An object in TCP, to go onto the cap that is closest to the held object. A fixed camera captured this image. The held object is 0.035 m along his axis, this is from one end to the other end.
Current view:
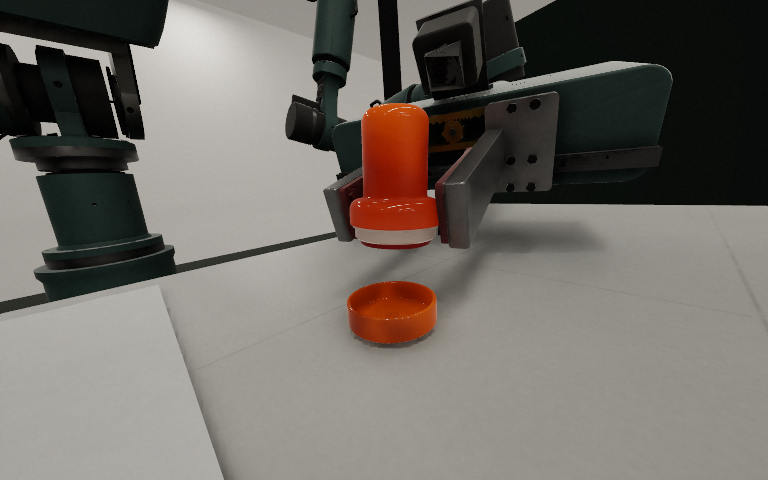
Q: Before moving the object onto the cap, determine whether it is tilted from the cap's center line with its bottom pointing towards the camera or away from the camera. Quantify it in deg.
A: 0°
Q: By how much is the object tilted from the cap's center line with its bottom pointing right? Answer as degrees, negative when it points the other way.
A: -3
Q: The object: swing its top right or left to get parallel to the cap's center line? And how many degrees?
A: 3° left
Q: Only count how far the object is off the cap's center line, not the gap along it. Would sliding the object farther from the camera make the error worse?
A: Yes
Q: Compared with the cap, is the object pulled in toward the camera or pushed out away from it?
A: Pushed out
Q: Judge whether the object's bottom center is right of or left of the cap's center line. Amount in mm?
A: 2.3 mm right
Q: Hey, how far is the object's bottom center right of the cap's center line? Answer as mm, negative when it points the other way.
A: 2.3
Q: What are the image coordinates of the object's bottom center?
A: [395, 241]
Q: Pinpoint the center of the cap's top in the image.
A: [391, 296]
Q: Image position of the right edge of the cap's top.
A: [436, 294]
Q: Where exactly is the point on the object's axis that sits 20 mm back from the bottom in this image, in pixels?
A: [395, 169]
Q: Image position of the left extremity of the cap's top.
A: [346, 299]
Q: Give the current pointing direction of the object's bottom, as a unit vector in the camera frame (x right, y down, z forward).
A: [0.01, 0.98, 0.21]
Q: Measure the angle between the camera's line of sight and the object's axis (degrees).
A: 77
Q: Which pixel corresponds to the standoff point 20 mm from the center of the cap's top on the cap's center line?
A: [386, 227]
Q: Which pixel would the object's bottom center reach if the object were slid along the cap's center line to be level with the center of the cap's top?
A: [398, 289]
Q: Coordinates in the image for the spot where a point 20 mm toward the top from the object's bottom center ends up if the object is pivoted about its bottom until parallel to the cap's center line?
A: [390, 170]
